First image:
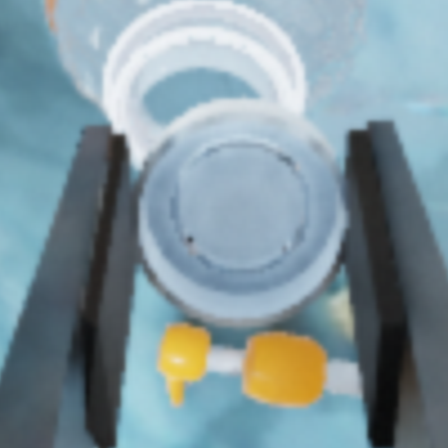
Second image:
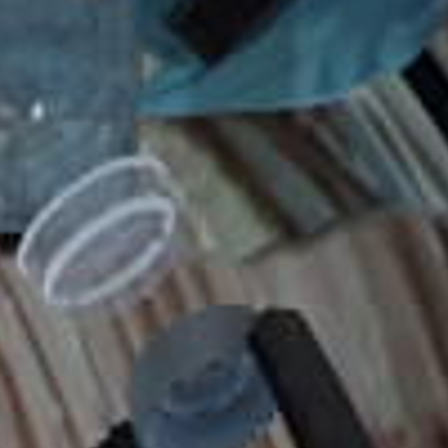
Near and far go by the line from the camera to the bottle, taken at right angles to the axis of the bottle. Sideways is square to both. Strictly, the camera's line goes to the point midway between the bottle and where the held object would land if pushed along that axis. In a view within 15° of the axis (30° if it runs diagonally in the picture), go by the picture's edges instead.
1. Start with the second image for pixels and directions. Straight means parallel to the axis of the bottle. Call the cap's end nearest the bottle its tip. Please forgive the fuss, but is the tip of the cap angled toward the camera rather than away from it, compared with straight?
No
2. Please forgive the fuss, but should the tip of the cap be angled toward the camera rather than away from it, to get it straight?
Yes
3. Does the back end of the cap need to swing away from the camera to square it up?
Yes
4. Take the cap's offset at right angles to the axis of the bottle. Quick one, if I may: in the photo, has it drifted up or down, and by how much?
Up, 7 mm
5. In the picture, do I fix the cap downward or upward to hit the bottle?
Fix it downward in the picture.
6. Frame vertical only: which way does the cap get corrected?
Toward the bottom
